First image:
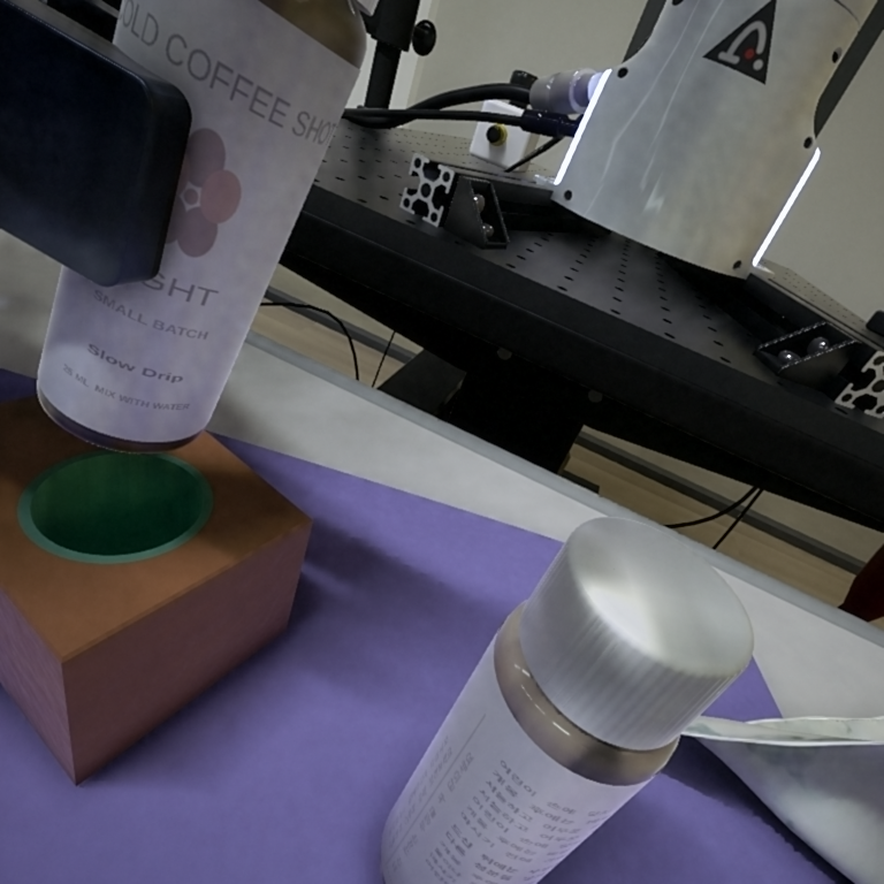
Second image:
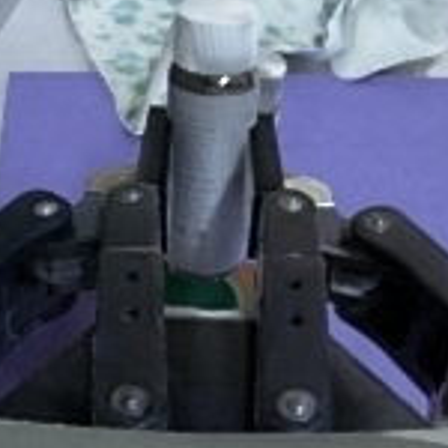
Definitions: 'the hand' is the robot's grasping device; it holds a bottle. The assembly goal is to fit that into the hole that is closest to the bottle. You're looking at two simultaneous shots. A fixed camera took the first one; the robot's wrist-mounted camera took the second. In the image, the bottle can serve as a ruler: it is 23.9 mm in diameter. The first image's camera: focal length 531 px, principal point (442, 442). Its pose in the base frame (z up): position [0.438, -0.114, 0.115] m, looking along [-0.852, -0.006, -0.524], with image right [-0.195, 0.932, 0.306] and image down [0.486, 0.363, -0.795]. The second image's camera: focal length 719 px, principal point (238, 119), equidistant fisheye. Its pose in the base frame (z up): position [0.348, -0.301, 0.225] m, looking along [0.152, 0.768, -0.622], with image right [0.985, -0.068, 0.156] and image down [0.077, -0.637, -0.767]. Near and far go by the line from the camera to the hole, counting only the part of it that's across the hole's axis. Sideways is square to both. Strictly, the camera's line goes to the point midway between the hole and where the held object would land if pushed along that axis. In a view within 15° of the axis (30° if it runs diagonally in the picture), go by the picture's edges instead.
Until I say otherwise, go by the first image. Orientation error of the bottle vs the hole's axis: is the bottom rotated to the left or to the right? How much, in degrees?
Left, 13°
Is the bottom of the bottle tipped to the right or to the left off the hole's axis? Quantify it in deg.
Left, 13°
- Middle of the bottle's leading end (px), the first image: (126, 408)
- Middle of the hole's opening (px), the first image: (123, 499)
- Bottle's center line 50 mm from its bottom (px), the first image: (234, 86)
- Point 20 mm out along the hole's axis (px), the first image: (122, 406)
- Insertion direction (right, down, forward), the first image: [-0.31, 0.80, 0.52]
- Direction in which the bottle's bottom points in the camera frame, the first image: [-0.52, 0.73, 0.45]
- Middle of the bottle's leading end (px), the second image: (204, 259)
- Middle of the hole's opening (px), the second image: (197, 300)
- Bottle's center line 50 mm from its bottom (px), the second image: (211, 108)
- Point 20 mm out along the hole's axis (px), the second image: (204, 260)
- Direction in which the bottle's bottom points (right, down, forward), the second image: [-0.06, 0.89, 0.44]
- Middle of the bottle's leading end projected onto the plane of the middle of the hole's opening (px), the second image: (196, 298)
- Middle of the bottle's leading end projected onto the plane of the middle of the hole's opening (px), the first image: (126, 500)
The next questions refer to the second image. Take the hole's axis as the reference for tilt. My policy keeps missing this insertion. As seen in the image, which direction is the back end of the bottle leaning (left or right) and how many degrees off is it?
Left, 6 degrees
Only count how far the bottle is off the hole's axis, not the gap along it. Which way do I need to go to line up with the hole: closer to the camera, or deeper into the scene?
Closer to the camera.
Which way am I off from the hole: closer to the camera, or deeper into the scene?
Deeper into the scene.
